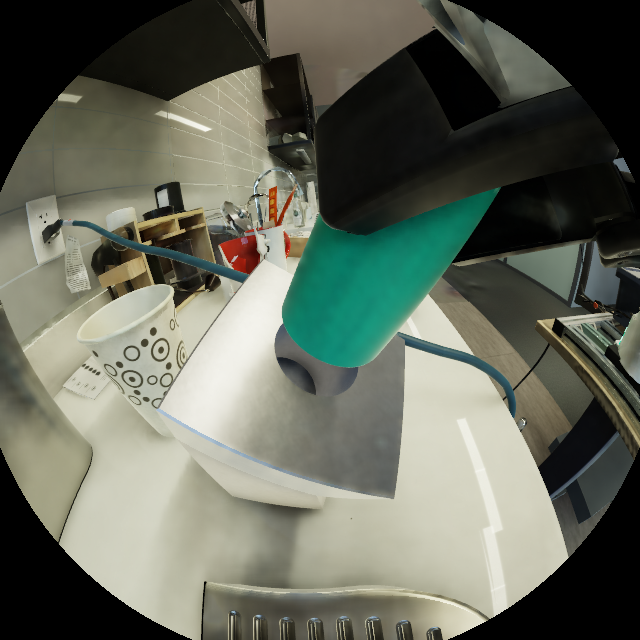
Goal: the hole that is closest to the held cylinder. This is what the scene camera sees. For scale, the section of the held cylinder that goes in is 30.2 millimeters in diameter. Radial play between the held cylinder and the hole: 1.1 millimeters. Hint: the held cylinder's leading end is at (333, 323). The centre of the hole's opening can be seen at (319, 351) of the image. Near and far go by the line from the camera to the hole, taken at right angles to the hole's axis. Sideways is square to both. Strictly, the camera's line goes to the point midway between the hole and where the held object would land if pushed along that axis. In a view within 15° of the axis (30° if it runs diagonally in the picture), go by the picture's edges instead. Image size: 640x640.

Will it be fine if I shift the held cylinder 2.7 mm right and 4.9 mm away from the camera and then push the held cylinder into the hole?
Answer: Not yet. Swing the held cylinder's back end 9° right and 4° towards the camera, pivoting on its leading end. Then make that move, and guide it straight in.
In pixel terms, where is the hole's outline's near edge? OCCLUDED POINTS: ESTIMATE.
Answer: (292, 382)
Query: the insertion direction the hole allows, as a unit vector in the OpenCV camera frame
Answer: [-0.44, 0.56, 0.70]
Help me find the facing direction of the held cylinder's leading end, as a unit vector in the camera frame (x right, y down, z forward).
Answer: [-0.36, 0.69, 0.63]
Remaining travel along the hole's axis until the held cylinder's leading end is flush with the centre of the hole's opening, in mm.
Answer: 18.9 mm
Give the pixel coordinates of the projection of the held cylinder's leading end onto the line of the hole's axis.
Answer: (348, 321)
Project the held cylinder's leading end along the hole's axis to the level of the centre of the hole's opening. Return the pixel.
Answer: (305, 354)
